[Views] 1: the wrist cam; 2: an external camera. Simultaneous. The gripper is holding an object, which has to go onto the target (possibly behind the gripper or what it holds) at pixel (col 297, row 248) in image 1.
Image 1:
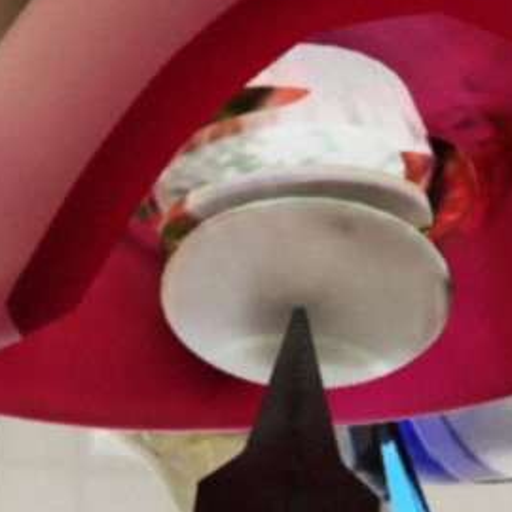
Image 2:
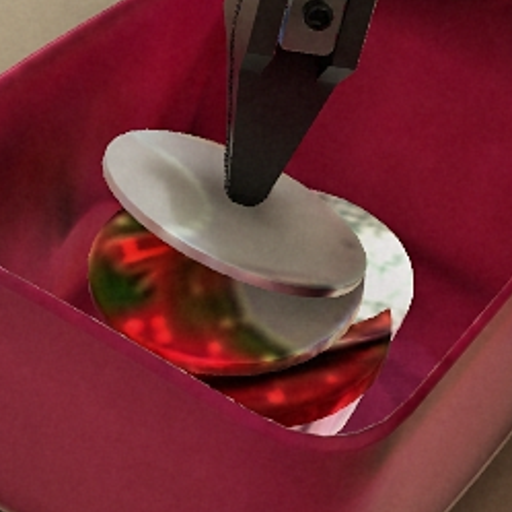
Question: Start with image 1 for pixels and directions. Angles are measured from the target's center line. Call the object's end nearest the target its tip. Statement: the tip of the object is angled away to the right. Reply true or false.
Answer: true
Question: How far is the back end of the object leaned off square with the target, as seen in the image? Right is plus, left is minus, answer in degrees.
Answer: -6°
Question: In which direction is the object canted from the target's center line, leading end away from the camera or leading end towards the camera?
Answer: Away
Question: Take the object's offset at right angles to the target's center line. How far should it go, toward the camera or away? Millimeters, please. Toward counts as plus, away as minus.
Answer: -0.7 mm
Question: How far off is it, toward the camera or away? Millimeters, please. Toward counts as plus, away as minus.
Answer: +0.7 mm
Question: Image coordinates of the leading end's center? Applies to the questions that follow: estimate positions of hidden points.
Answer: (306, 307)
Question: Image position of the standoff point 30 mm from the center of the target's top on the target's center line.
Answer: (312, 403)
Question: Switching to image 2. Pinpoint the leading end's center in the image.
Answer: (233, 214)
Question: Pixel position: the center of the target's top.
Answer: (226, 263)
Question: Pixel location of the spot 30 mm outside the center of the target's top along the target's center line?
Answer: (233, 136)
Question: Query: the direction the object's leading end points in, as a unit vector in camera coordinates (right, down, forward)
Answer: [-0.41, 0.86, 0.31]
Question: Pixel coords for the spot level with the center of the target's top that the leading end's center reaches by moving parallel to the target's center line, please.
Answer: (230, 264)
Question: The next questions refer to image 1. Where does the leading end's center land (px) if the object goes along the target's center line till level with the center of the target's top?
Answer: (299, 246)
